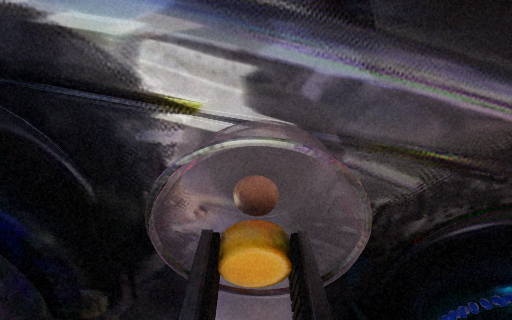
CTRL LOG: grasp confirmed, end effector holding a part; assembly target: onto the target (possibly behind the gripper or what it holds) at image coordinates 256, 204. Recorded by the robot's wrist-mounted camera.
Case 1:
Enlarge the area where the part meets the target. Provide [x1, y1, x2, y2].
[200, 170, 320, 290]
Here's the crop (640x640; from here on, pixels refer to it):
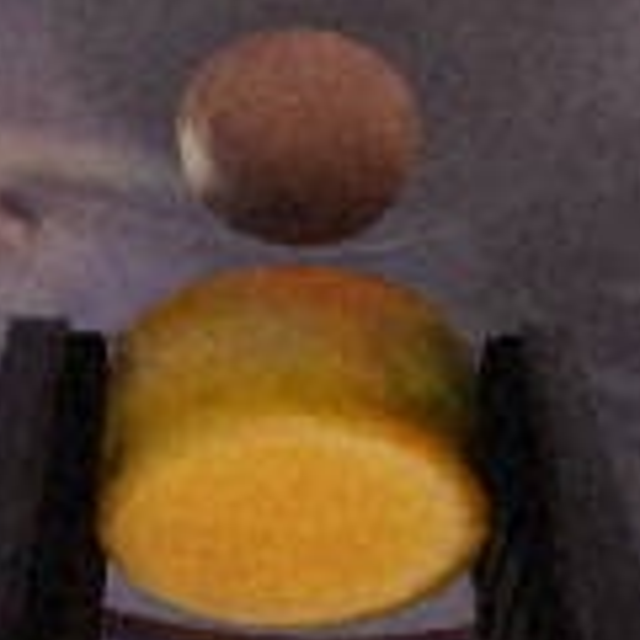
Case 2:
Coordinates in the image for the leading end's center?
(293, 379)
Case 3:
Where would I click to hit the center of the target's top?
(300, 185)
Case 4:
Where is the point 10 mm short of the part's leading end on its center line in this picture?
(290, 484)
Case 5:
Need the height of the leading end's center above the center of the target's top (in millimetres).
17
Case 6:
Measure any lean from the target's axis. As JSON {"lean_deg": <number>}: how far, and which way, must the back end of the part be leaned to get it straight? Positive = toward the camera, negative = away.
{"lean_deg": 3}
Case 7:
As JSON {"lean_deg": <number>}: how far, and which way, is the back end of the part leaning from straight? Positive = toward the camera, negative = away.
{"lean_deg": -3}
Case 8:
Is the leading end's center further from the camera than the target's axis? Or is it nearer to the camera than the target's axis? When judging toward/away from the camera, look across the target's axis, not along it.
further
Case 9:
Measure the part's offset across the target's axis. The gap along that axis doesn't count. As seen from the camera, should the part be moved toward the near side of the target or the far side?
near
